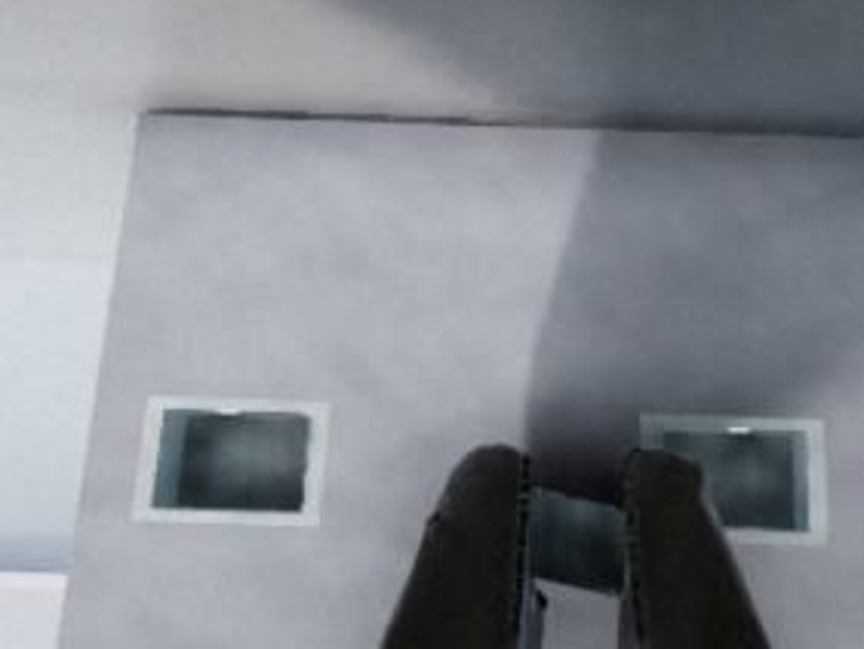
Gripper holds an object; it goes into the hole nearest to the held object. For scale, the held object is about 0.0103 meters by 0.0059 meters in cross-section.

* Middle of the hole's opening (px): (732, 478)
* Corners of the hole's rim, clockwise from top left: (657, 425), (806, 431), (809, 533), (656, 527)
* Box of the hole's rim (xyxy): [656, 425, 809, 533]
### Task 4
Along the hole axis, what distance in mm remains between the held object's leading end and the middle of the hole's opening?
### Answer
Can't tell exactly from nearly end-on: roughly 0 to 2 mm. A look from the side would settle it.
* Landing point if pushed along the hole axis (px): (571, 540)
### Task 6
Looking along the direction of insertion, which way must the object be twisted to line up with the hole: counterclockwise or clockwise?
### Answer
counterclockwise
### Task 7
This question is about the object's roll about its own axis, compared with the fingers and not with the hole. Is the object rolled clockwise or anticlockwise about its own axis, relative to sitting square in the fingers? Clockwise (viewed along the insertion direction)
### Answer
Clockwise
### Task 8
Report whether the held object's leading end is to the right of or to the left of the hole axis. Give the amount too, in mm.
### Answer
Left, 12 mm
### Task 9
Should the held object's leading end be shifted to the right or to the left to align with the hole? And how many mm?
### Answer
Right, 12 mm
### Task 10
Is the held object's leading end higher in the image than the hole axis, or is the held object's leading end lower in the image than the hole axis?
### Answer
Lower
